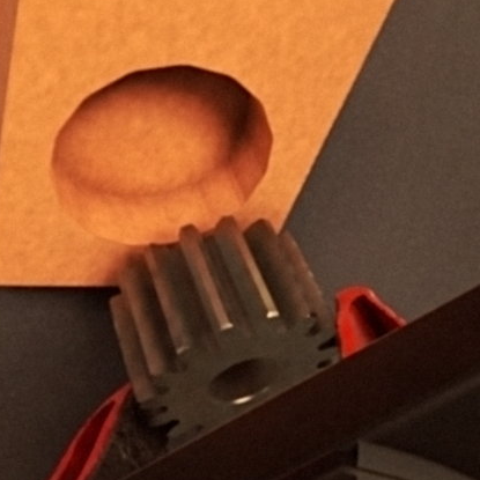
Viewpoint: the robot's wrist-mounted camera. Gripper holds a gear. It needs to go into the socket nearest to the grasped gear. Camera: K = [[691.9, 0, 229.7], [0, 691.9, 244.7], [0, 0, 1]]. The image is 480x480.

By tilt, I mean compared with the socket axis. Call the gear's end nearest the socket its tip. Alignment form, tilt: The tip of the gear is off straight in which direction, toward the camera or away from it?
The tip is off straight by 3° toward the camera.
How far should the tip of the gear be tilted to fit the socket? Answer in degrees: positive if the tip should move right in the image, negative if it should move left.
+2°
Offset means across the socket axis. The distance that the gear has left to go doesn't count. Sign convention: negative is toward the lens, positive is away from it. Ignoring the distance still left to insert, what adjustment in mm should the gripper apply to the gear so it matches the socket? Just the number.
-29.8
